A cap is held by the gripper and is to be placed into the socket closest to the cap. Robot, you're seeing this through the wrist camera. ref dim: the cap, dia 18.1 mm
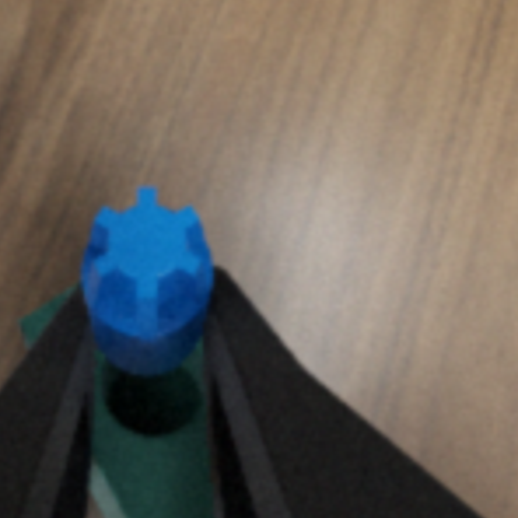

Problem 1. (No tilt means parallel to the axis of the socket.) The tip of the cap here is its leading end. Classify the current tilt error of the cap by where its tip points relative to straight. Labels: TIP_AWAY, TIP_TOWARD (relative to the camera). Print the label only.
TIP_AWAY
